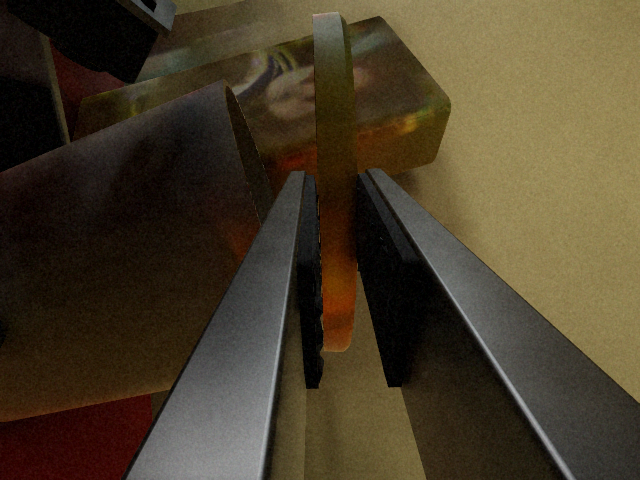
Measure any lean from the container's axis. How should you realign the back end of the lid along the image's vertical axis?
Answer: Tilt it up
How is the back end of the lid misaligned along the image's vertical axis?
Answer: Tilted down
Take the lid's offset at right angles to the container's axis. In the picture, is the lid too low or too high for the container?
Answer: It's too high in the picture.
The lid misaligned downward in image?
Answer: No
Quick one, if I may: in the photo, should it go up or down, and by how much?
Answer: Down, 6.7 mm
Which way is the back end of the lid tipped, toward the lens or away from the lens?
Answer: Toward the lens
